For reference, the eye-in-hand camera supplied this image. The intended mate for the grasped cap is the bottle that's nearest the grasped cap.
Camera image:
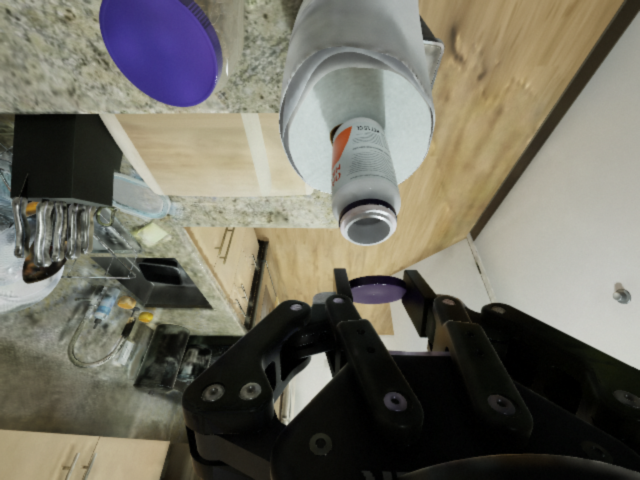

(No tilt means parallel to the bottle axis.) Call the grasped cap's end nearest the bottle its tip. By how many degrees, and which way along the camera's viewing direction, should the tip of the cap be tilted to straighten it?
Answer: 8° away from the camera
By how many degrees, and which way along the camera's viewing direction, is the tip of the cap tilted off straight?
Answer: 8° toward the camera
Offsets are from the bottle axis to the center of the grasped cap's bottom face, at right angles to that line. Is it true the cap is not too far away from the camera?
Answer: No
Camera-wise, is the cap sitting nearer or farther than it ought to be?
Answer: farther
